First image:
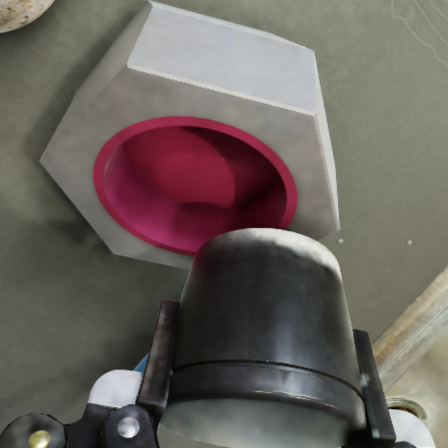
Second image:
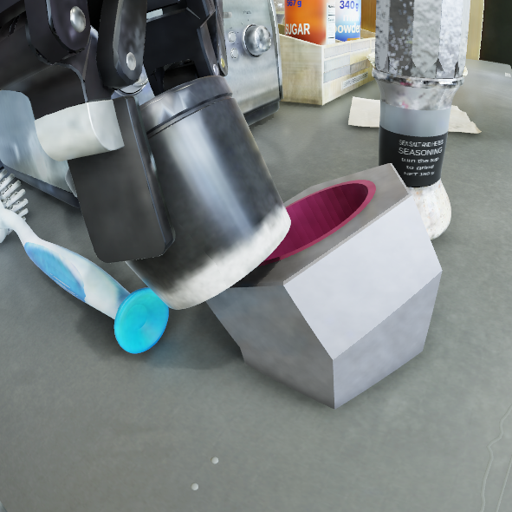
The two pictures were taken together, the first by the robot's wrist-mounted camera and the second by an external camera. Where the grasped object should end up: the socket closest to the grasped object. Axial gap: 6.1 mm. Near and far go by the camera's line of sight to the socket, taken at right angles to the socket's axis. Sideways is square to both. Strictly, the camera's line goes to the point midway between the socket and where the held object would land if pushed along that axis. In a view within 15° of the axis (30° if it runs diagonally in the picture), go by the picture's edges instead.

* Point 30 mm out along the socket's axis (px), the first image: [178, 279]
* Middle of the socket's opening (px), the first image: [195, 198]
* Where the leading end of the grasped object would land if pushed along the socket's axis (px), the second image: [237, 275]
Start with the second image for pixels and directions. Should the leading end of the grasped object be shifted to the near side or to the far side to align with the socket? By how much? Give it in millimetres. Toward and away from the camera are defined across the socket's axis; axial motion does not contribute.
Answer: Far side, 20 mm
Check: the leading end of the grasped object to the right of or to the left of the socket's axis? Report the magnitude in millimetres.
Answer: Left, 30 mm
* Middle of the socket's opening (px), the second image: [300, 219]
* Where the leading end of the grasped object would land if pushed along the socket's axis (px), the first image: [266, 254]
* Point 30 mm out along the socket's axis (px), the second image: [264, 151]
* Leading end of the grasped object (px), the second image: [227, 260]
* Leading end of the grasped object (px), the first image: [265, 268]
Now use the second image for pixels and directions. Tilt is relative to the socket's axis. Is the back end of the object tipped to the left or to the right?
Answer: left
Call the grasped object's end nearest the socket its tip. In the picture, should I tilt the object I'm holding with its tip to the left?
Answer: Yes
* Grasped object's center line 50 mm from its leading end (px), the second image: [146, 129]
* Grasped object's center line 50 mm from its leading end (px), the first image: [254, 423]
